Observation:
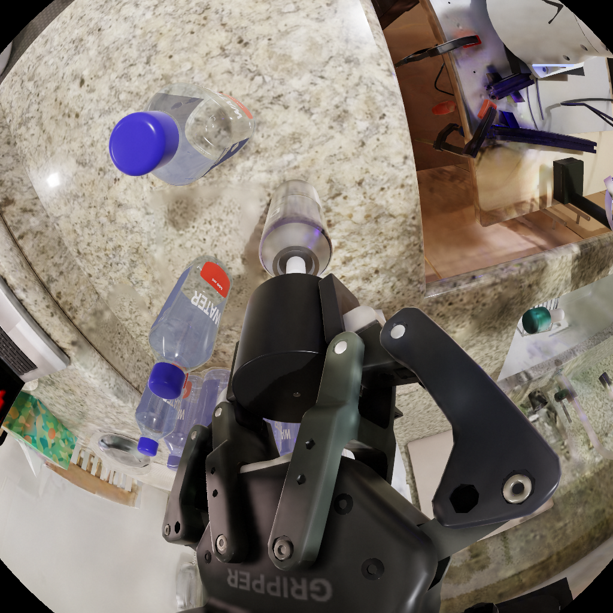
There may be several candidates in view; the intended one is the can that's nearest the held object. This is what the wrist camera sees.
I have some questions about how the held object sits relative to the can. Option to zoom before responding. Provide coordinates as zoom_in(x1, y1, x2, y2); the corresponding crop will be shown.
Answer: zoom_in(190, 210, 360, 380)
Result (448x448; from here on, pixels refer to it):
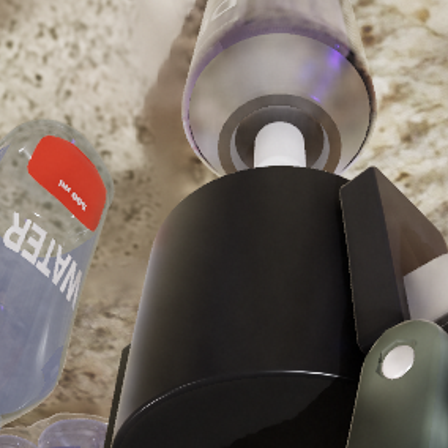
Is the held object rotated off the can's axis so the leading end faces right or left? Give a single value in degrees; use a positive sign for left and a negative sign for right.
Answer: -1
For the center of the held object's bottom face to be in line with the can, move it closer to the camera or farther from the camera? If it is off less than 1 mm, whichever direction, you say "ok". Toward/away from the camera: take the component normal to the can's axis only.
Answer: Closer
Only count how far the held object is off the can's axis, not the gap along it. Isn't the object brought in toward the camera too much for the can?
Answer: No
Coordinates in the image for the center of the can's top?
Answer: (279, 181)
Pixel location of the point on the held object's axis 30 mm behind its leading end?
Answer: (282, 397)
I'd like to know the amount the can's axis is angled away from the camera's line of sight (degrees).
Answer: 33°
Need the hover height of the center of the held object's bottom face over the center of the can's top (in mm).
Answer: 30.4 mm
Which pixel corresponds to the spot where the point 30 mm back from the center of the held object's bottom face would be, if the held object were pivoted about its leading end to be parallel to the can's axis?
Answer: (283, 397)
